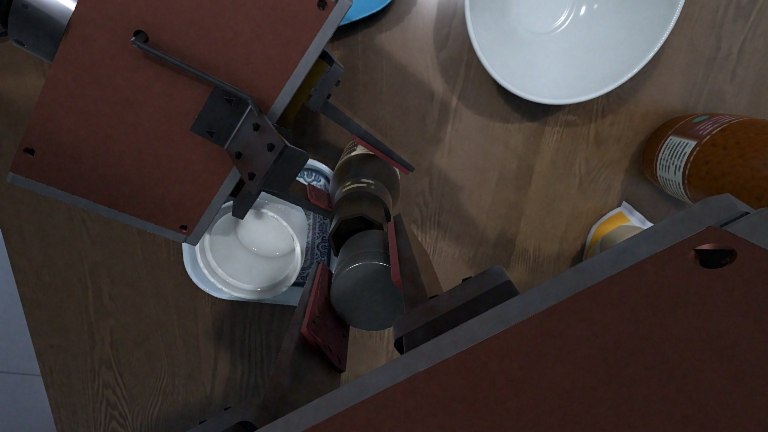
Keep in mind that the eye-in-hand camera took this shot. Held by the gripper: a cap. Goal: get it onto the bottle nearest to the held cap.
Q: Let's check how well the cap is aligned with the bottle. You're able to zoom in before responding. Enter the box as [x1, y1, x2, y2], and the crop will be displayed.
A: [320, 190, 490, 360]
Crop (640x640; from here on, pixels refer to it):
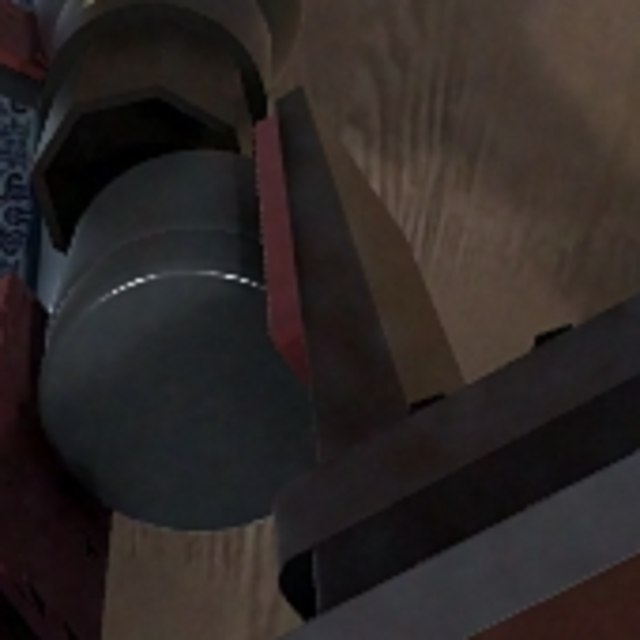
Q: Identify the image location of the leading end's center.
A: (205, 278)
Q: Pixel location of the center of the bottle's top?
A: (142, 190)
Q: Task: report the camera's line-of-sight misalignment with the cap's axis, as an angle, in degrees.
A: 27°
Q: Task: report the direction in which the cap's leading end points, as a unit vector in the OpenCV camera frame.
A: [0.01, -0.33, 0.94]
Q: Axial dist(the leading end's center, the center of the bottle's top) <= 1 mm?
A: no
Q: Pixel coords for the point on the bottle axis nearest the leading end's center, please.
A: (139, 212)
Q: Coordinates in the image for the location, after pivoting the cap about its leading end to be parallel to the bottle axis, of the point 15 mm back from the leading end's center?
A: (202, 349)
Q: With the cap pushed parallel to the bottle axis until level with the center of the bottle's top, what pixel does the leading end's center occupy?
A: (206, 254)
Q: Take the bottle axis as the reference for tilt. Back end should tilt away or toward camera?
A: away
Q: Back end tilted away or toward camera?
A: toward
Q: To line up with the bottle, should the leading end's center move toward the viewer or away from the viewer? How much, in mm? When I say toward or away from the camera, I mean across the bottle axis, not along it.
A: toward, 8 mm
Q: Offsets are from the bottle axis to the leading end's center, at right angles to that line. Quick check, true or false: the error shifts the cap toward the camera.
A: False
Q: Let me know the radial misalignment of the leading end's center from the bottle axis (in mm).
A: 11 mm
